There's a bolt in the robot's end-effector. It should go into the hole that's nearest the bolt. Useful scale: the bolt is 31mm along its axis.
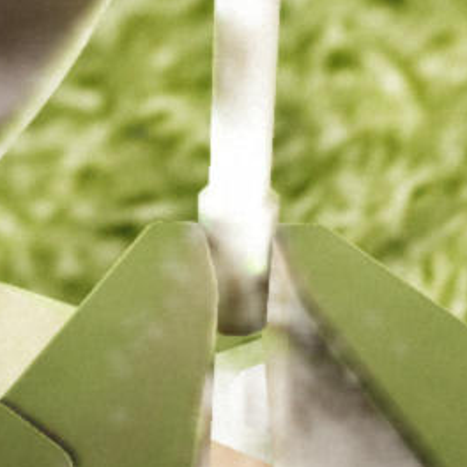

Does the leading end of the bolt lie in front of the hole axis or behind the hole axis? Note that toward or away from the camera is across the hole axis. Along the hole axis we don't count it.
Behind
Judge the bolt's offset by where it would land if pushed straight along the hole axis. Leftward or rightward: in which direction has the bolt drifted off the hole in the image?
Leftward
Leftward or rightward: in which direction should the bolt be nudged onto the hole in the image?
Rightward
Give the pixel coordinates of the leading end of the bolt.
[234, 311]
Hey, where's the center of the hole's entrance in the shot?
[285, 398]
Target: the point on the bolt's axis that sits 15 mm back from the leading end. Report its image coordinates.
[241, 145]
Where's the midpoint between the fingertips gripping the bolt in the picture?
[222, 288]
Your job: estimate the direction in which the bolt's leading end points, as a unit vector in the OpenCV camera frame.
[0.03, 0.84, 0.54]
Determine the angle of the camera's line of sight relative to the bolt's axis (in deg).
51.3
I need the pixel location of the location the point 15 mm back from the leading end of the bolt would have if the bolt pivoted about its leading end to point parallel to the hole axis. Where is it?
[241, 144]
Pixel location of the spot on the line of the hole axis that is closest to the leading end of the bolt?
[289, 343]
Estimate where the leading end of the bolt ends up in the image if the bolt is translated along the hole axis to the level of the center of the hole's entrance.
[232, 365]
